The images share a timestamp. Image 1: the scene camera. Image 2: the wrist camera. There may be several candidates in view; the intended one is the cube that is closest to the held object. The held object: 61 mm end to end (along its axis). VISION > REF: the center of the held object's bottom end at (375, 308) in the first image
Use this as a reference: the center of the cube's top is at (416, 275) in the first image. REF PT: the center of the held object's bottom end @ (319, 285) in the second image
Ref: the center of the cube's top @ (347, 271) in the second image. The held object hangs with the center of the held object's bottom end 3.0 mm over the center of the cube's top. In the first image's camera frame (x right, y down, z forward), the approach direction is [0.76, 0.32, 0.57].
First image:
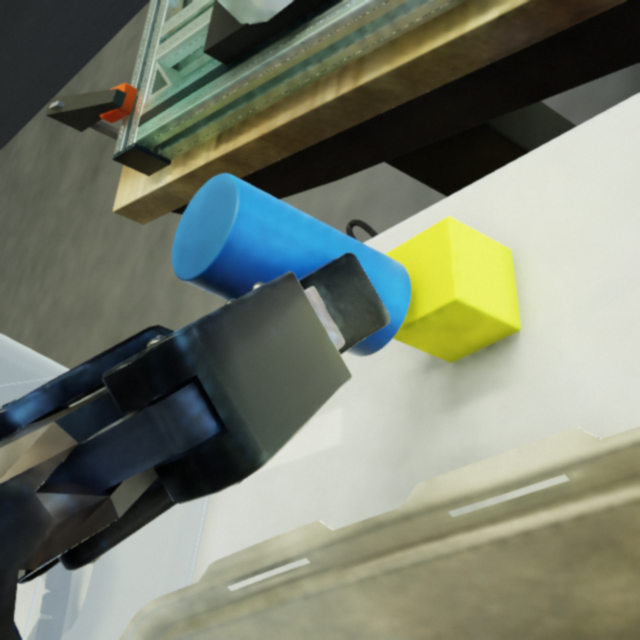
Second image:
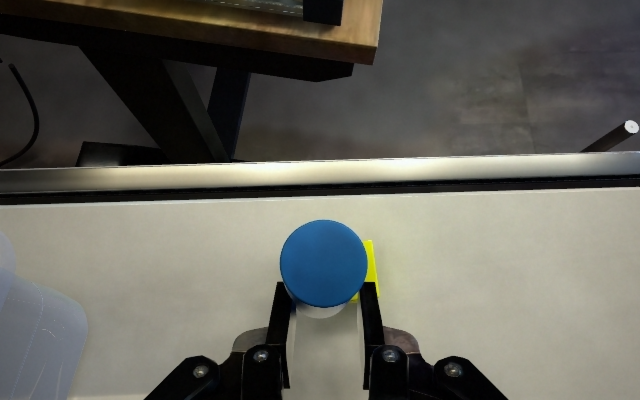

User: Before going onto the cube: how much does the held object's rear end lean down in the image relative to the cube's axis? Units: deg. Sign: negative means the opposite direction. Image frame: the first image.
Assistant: -1

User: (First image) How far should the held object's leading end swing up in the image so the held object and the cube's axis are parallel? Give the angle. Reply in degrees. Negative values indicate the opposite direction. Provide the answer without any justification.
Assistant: 1

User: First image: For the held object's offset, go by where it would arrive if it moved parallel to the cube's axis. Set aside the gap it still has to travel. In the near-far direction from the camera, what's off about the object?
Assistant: It's too far from the camera.

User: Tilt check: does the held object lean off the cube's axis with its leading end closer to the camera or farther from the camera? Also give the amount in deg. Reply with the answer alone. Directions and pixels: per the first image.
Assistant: closer, 1°
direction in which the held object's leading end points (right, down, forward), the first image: [0.76, 0.34, 0.56]
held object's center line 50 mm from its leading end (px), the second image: (324, 268)
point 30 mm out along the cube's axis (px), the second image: (354, 261)
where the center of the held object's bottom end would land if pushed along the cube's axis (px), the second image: (319, 285)
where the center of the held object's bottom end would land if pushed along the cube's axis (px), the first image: (382, 311)

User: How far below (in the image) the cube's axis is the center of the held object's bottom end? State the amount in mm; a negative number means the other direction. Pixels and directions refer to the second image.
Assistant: 7.1

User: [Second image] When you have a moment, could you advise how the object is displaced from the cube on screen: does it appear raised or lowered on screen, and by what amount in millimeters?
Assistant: Lowered, 7.1 mm
